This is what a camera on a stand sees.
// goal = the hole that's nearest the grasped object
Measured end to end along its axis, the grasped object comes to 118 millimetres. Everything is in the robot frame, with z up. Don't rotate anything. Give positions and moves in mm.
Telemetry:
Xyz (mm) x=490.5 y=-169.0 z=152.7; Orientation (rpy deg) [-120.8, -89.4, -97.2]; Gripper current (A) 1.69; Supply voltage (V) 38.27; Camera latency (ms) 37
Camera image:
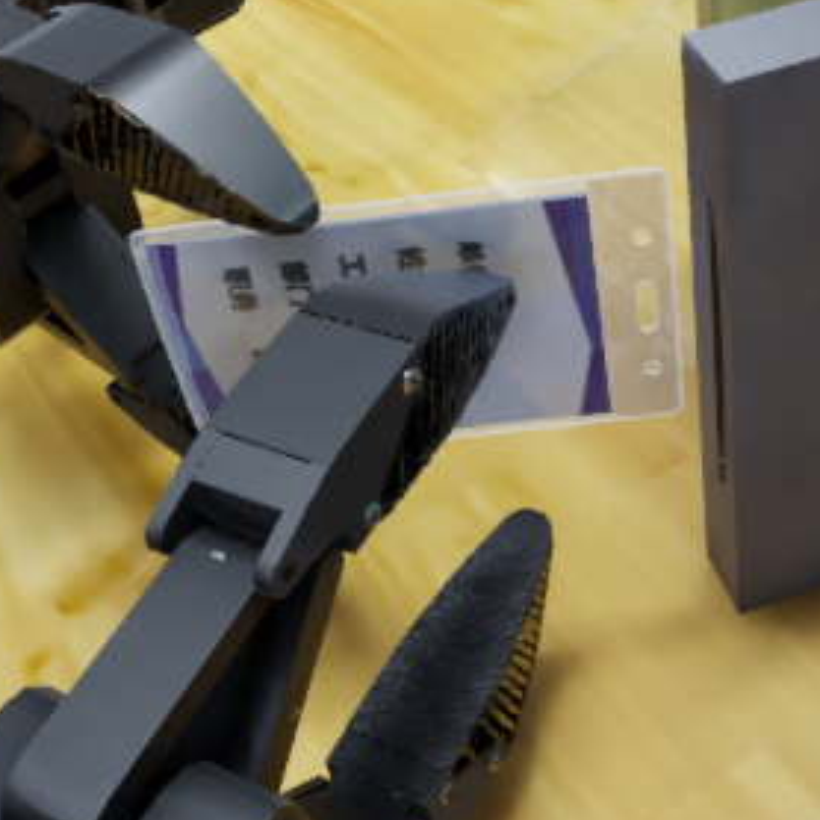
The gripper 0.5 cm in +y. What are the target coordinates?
x=490.5 y=-164.0 z=152.7

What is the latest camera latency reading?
37 ms
